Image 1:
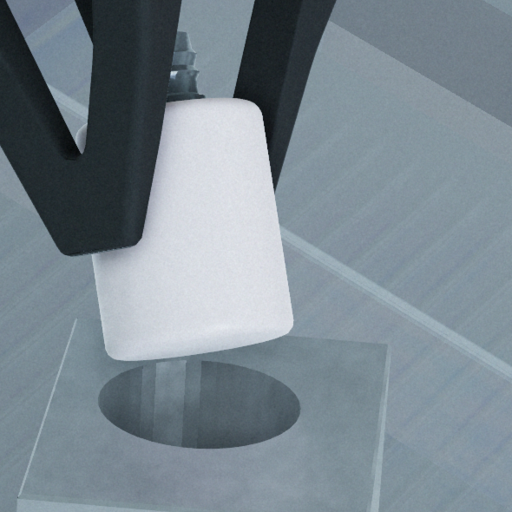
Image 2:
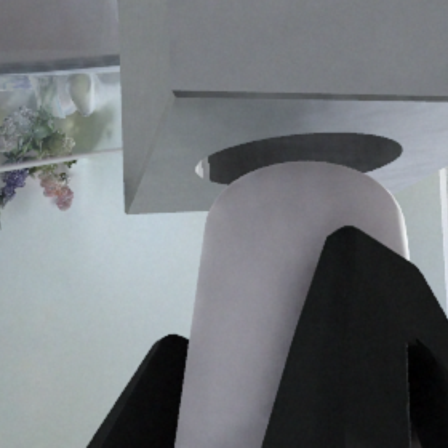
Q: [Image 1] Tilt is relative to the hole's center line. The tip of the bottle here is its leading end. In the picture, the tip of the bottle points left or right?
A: right
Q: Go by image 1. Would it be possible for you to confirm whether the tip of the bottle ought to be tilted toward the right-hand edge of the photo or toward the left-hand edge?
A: It ought to be tilted toward the left-hand edge.
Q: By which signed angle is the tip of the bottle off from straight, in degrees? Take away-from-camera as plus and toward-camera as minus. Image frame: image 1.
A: -30°
